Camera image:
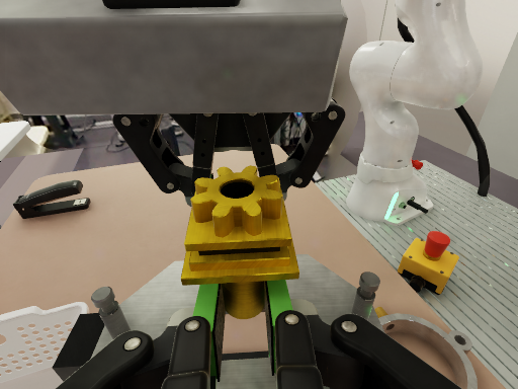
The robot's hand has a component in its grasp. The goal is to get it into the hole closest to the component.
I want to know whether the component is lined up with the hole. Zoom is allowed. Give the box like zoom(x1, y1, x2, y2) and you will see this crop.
zoom(150, 119, 420, 389)
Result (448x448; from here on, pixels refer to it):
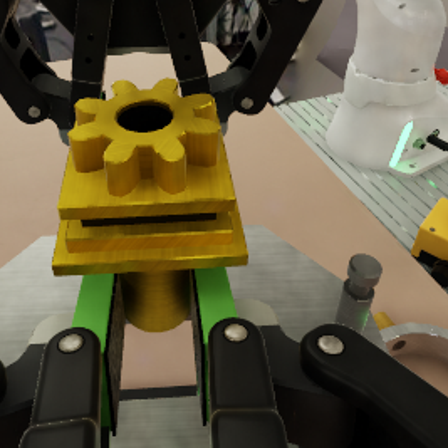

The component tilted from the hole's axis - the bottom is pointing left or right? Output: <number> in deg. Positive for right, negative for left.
0

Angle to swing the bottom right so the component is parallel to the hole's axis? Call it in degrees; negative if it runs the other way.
0

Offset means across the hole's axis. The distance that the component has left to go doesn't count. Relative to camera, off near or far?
Near

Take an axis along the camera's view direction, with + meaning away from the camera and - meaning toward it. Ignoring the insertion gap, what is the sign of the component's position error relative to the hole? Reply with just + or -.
-

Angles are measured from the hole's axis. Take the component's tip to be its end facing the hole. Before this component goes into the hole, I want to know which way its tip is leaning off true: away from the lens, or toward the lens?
Away from the lens

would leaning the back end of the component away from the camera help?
yes

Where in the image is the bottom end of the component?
[157, 299]

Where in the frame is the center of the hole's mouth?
[152, 345]

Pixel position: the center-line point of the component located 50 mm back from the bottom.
[149, 176]

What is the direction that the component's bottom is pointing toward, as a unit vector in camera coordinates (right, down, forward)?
[0.01, 0.81, 0.58]

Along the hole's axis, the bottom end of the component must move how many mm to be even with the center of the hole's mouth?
34.1 mm

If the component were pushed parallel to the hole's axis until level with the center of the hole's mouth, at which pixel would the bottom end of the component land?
[162, 362]

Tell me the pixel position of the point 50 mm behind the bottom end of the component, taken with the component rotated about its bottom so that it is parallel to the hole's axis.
[148, 170]
